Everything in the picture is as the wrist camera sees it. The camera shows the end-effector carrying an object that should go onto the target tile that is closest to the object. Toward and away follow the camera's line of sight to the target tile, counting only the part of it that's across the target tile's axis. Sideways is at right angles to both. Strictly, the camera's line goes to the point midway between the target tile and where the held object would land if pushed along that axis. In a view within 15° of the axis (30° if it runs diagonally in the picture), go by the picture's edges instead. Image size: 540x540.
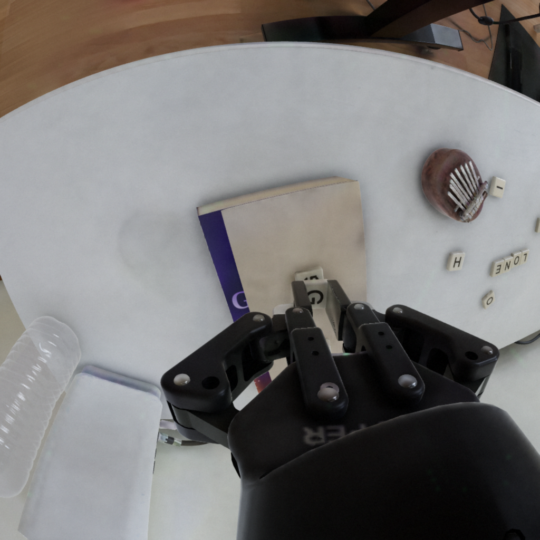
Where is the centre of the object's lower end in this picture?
[312, 292]
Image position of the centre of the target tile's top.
[310, 283]
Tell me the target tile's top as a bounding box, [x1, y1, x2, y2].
[295, 268, 325, 298]
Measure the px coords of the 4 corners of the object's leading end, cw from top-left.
[297, 280], [328, 278], [326, 304], [297, 306]
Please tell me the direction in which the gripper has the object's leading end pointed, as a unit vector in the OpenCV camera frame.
[-0.02, -0.45, 0.89]
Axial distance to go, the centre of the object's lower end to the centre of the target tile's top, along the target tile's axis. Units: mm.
14.7 mm
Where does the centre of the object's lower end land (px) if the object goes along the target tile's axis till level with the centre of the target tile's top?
[307, 281]
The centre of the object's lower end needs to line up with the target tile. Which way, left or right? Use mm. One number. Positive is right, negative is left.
1.5
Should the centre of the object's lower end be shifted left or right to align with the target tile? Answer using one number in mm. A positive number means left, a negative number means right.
-1.5
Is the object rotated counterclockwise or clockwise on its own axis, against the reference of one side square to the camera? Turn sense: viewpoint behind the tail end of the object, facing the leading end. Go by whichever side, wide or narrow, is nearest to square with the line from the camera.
Clockwise
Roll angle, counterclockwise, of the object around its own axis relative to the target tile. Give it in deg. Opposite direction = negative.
-8
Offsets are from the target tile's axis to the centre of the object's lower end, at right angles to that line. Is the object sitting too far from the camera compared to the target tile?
No
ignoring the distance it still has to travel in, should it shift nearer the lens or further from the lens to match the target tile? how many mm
further from the lens, 2.6 mm
